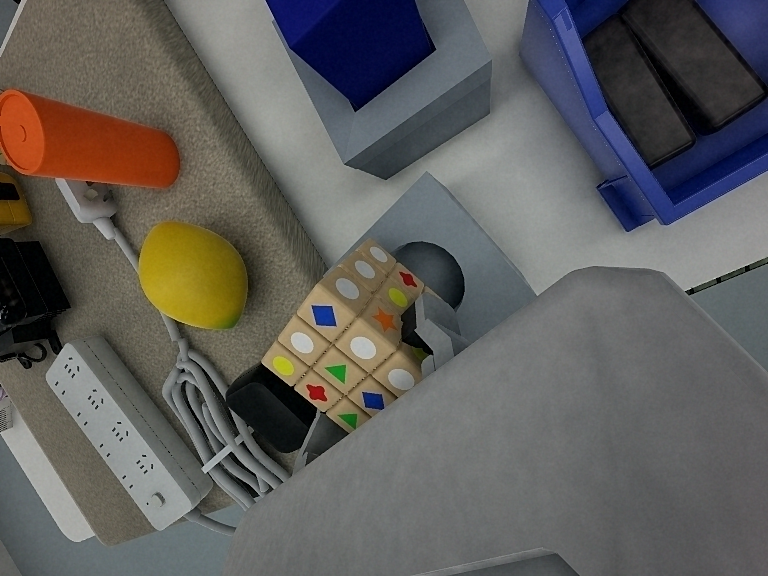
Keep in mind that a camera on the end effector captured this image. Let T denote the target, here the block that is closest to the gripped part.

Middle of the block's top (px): x=419, y=286
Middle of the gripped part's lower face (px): x=381, y=304
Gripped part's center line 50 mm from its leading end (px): x=345, y=361
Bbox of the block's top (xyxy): [322, 170, 539, 384]
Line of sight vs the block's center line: 16 deg
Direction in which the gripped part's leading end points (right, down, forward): [0.30, -0.44, 0.85]
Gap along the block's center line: 17.0 mm
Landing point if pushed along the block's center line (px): x=390, y=297
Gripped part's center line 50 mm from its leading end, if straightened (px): x=342, y=334

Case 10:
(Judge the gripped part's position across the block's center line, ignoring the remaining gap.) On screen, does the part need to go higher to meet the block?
Yes

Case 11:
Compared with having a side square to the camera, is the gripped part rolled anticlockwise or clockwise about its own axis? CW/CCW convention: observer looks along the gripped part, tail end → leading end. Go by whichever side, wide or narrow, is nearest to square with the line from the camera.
Clockwise

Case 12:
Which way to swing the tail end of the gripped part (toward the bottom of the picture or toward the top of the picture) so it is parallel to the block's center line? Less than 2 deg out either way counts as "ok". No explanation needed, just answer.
Up

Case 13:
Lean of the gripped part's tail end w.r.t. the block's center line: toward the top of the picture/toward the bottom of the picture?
Down
